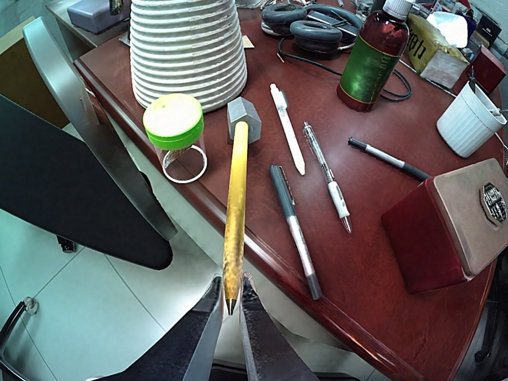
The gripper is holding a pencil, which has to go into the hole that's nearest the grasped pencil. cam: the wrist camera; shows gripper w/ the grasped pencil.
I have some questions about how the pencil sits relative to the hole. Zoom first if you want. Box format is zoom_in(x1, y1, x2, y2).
zoom_in(190, 80, 290, 180)
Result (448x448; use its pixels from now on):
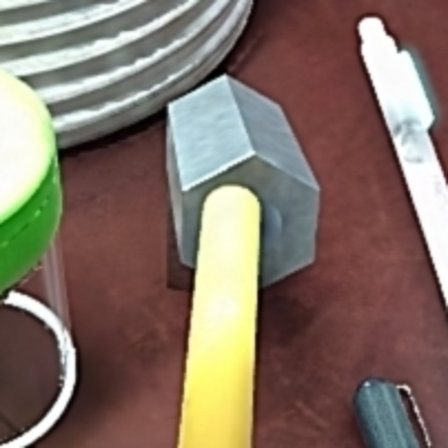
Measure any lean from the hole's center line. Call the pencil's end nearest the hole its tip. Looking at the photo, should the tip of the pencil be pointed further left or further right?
It should be pointed further left.
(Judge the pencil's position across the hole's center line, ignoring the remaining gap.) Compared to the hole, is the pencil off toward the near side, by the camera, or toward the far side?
Toward the near side, 5.2 mm.
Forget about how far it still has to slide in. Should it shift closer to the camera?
No
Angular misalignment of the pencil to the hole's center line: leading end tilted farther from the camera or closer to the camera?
Closer
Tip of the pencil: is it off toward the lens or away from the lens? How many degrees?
Toward the lens, 9°
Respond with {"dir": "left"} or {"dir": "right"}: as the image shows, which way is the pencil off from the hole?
{"dir": "left"}
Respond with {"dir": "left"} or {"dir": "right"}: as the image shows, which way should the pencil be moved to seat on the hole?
{"dir": "right"}
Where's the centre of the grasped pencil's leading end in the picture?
(232, 210)
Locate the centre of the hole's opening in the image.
(250, 226)
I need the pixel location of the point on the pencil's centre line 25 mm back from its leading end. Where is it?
(225, 300)
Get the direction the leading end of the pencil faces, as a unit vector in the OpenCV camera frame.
[0.00, -0.74, 0.68]
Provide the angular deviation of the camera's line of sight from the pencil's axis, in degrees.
33
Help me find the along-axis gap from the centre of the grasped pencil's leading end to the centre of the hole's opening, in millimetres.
2.9
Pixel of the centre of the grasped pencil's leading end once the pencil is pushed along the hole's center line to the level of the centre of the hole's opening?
(230, 203)
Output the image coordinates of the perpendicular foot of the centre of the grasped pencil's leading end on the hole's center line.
(251, 233)
